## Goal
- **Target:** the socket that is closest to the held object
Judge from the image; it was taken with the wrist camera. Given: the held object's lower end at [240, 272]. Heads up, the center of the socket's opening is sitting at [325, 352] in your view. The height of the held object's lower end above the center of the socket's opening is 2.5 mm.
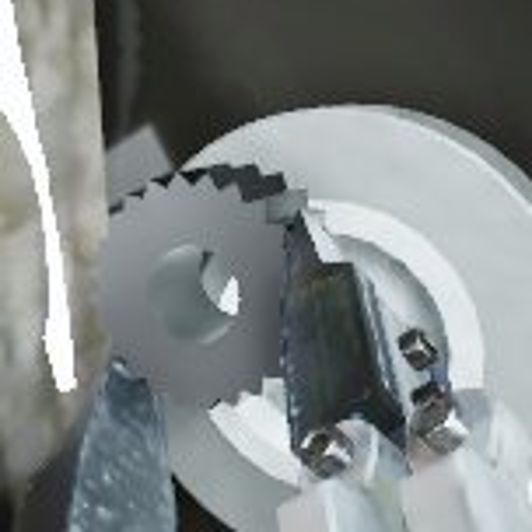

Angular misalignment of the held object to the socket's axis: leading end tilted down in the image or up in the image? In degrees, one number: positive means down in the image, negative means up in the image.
+1
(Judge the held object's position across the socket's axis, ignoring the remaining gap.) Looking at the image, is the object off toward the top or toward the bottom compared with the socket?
It's off toward the top of the image.
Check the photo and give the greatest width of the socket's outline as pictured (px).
247 px
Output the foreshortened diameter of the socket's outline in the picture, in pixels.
225 px
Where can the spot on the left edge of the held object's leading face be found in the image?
[142, 262]
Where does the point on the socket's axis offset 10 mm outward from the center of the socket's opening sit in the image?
[307, 368]
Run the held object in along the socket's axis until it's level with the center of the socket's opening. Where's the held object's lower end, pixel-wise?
[245, 269]
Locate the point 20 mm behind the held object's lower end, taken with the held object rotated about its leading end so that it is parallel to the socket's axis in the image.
[193, 296]
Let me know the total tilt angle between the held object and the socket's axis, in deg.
1°
